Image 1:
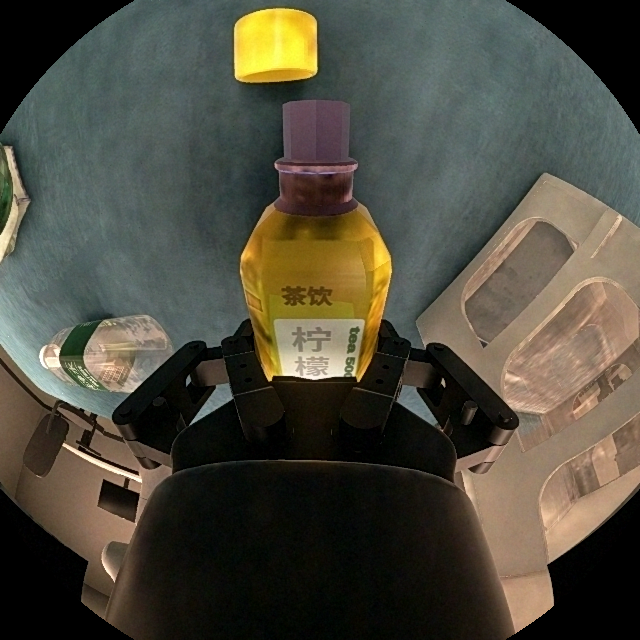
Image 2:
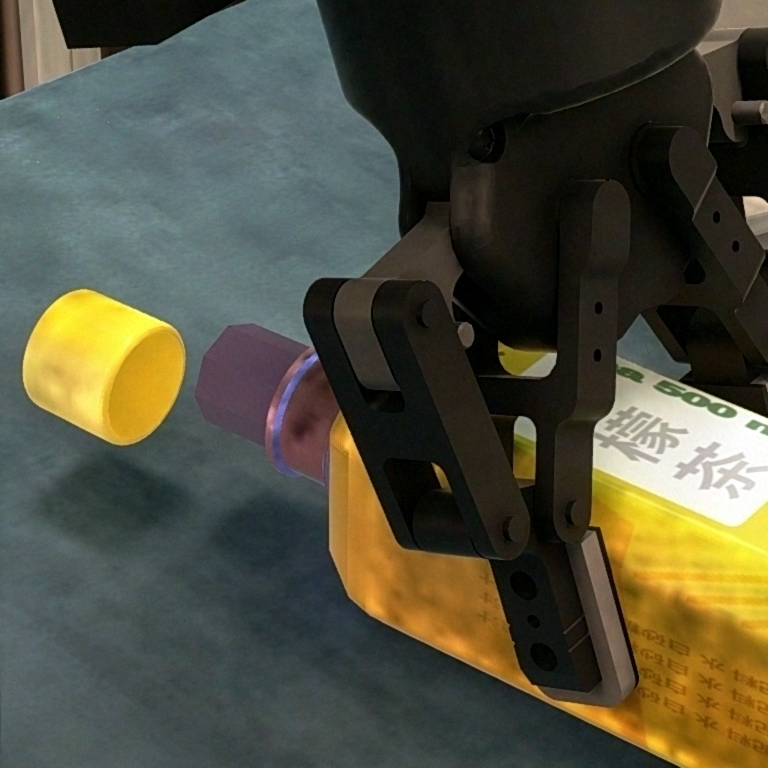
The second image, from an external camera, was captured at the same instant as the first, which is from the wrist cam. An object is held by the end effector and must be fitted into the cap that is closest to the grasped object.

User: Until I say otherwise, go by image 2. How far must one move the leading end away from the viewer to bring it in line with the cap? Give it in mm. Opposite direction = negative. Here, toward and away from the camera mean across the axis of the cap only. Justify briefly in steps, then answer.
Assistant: Image 2: leading end at (228, 371), cap at (146, 386)
Image 1: leading end at (316, 102), cap at (276, 76)
Let g be the gap along the axis, d the offset away from image 2's camera, and s the offset downward in image 2
s ≈ -10.8 mm
In image 2 it looks 15.3 mm out along the axis: 0.84 g + 0.54 d + 0.01 s = 15.3
In image 1 it looks 14.2 mm across the axis (right is positive): 0.83 d - 0.55 s = 14.2
Solving: g = 11.9 mm, d = 10.0 mm
Answer: -10.0
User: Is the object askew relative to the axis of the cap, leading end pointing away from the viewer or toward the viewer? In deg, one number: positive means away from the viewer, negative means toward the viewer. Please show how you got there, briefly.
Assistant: Leading end at (228, 371)
50 mm back along its center line: (406, 451)
If it were straight, that would be at (406, 454)
The difference has a component of 1.6 px toward the viewer
At about 2.15 px/mm, that's 1.6 / 2.15 = 0.7 mm
Its back end leans asin(0.7 / 50) = 1° that way, so its leading end points away from the viewer
Answer: 1
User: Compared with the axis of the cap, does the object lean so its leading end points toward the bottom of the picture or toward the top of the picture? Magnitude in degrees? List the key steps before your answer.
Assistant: Leading end at (228, 371)
50 mm back along its center line: (406, 451)
If it were straight, that would be at (406, 454)
The difference has a component of 2.6 px toward the top of the picture
At about 4.61 px/mm, that's 2.6 / 4.61 = 0.6 mm
Its back end leans asin(0.6 / 50) = 1° that way, so its leading end points toward the bottom of the picture
Answer: 1° down
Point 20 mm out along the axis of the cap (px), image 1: (277, 124)
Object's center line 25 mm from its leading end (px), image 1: (316, 164)
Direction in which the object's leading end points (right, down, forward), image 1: [0.01, -0.73, -0.69]
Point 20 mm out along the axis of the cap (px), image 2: (214, 418)
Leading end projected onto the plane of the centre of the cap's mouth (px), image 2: (187, 352)
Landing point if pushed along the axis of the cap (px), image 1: (316, 74)
